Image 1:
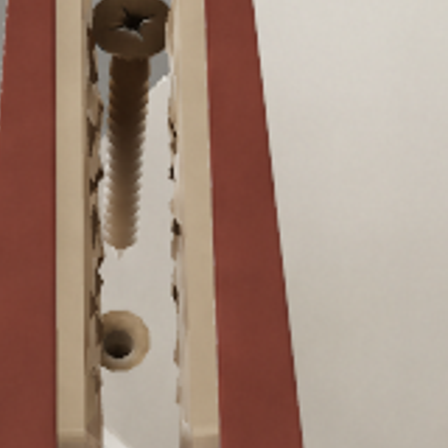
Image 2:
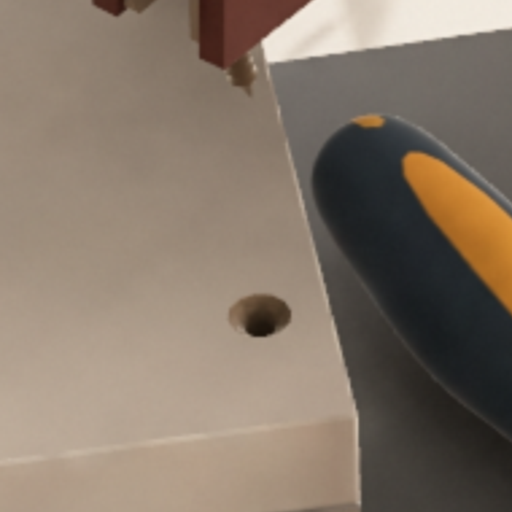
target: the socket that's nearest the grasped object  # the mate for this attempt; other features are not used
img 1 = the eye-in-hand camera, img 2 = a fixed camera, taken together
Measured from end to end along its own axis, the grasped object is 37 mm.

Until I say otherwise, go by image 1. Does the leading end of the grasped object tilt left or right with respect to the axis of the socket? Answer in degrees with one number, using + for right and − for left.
-1

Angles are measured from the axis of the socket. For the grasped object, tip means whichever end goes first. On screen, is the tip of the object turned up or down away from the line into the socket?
down

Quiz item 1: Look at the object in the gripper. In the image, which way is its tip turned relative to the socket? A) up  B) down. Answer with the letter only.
B

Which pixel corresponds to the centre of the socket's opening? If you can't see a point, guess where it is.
[118, 340]

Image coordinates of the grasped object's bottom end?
[119, 260]

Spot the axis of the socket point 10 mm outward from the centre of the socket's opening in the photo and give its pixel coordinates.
[119, 321]

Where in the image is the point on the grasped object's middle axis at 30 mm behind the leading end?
[129, 72]

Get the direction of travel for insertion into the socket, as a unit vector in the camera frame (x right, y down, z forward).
[-0.03, 0.33, 0.94]

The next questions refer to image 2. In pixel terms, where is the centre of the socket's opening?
[259, 315]

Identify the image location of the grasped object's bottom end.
[251, 98]

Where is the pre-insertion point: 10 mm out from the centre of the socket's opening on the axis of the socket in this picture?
[257, 254]

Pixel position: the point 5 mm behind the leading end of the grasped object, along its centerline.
[242, 73]

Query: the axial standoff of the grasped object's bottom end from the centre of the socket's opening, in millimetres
34.9 mm

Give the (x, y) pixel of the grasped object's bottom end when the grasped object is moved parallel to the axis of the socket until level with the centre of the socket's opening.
[260, 318]

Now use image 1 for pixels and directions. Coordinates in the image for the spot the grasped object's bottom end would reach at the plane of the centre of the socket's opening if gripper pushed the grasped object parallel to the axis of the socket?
[115, 337]
